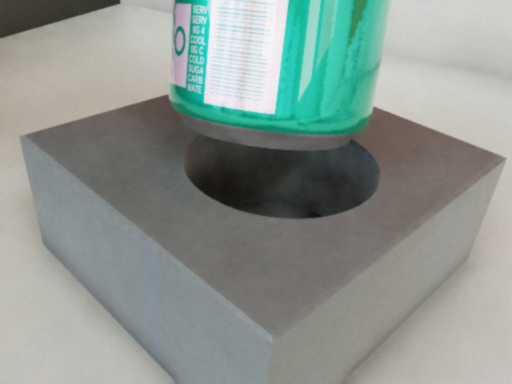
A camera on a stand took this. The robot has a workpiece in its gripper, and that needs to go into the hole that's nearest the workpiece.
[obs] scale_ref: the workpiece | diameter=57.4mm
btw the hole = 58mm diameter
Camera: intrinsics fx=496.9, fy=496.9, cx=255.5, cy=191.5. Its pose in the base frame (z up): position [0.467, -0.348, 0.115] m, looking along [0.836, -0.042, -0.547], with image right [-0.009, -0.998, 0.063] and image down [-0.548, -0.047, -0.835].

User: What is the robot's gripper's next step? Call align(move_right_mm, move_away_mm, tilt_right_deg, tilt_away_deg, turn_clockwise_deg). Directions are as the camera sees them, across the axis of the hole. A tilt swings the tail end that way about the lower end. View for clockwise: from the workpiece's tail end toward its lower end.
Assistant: align(5.2, -1.8, -2, -16, 0)
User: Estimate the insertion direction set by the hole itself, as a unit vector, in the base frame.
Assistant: [0.00, 0.00, -1.00]
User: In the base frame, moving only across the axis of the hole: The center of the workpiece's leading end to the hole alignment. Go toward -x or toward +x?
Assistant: -x
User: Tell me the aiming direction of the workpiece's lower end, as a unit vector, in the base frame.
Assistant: [-0.27, 0.05, -0.96]
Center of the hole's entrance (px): (281, 160)
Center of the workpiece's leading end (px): (266, 131)
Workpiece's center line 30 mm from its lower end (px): (279, 23)
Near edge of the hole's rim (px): (278, 217)
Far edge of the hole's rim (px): (284, 119)
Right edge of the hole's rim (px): (379, 169)
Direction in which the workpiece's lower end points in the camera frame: [-0.11, 0.95, 0.30]
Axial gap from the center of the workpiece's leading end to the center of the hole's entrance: 8.2 mm
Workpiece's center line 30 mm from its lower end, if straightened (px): (275, 26)
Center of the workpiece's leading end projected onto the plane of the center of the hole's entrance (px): (264, 156)
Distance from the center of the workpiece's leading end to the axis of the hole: 5.5 mm
